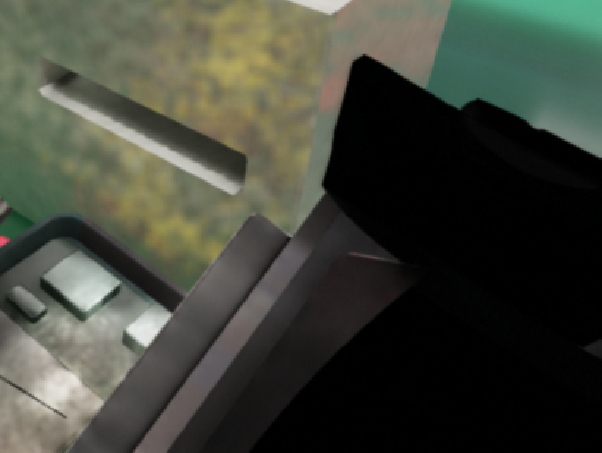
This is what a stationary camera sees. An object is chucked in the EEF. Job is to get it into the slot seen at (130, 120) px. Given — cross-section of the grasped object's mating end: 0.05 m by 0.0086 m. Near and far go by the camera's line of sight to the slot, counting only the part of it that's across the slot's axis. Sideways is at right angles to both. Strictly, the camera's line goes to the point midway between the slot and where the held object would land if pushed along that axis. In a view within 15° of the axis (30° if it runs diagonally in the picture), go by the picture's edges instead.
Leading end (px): [187, 311]
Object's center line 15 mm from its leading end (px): [119, 377]
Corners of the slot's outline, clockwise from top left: [35, 53], [247, 155], [241, 199], [37, 93]
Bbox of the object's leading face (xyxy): [71, 207, 331, 430]
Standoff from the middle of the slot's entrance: 27.2 mm
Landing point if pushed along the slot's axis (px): [283, 212]
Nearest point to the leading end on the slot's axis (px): [25, 193]
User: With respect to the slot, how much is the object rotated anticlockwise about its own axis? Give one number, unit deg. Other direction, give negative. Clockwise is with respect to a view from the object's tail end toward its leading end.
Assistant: -6
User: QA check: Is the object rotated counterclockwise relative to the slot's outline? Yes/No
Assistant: No
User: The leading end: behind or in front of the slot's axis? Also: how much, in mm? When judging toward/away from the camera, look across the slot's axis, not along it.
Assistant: 15.8 mm in front
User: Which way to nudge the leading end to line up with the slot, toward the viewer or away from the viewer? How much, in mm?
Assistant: 15.8 mm away
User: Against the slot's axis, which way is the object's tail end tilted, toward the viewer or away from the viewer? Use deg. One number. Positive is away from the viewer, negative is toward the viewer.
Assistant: -2
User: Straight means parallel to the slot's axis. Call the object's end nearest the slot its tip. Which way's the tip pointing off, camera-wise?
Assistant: Away from the camera.
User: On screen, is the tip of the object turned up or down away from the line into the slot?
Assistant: down
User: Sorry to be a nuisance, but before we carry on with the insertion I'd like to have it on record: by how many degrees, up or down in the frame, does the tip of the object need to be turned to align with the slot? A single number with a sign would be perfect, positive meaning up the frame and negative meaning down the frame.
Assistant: +2°
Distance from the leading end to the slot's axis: 33.8 mm
